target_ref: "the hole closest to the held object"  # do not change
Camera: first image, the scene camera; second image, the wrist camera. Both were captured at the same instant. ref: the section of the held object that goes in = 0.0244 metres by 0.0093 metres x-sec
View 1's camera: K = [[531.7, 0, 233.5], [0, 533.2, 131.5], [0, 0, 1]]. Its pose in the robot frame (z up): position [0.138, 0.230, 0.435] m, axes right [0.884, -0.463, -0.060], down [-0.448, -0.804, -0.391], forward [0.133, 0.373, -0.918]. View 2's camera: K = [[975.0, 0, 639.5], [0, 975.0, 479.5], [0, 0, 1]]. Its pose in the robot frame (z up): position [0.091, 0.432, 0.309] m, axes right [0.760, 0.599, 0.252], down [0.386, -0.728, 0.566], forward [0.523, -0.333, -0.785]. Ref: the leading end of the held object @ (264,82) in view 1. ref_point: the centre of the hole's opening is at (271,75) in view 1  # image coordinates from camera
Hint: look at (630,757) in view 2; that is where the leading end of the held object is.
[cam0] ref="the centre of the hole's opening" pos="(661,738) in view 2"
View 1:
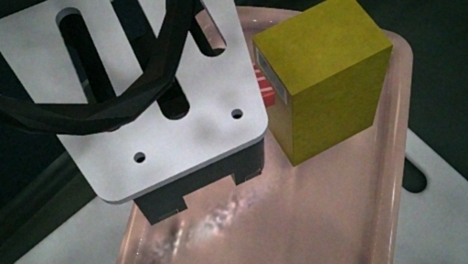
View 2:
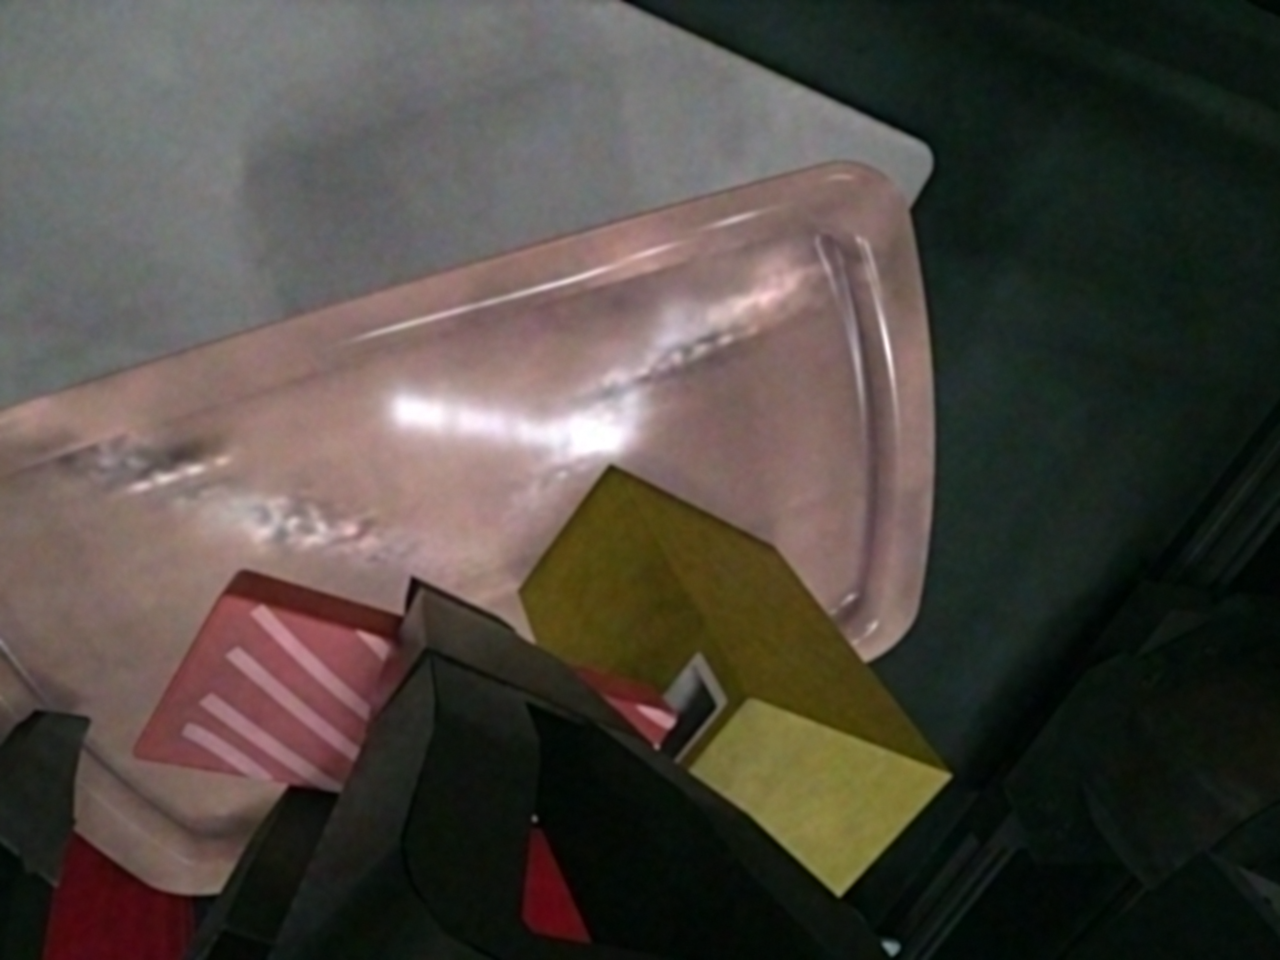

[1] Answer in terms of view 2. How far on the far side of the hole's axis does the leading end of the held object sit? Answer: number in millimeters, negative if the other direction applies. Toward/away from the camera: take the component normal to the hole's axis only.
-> -0.4

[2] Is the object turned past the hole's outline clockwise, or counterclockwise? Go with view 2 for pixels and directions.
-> counterclockwise

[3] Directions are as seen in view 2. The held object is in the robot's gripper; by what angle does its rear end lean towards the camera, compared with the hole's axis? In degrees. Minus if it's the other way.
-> 8

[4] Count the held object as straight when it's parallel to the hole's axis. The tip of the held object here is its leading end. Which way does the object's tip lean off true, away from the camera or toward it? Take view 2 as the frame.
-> Away

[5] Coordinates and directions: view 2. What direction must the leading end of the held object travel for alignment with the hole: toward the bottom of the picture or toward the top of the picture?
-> Up

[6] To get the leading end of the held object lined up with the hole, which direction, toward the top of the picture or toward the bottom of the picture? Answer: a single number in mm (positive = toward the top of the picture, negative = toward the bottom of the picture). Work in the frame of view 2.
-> 4.6

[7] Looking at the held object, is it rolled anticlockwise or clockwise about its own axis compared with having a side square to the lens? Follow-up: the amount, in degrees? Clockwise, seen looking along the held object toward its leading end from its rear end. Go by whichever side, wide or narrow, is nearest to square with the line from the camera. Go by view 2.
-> Clockwise, 29°

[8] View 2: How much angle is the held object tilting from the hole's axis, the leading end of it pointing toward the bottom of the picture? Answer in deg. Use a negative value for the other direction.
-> -3
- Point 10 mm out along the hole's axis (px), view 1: (253,84)
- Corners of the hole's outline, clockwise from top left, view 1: (257,50), (284,88), (284,101), (259,63)
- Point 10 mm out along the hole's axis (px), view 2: (618,724)
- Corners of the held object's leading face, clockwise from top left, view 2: (654,685), (681,714), (606,831), (583,798)
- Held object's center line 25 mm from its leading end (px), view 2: (519,733)
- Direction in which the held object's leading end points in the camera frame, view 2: [0.69, 0.33, 0.64]
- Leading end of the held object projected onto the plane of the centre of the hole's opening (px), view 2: (655,765)
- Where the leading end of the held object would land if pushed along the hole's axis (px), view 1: (274,77)
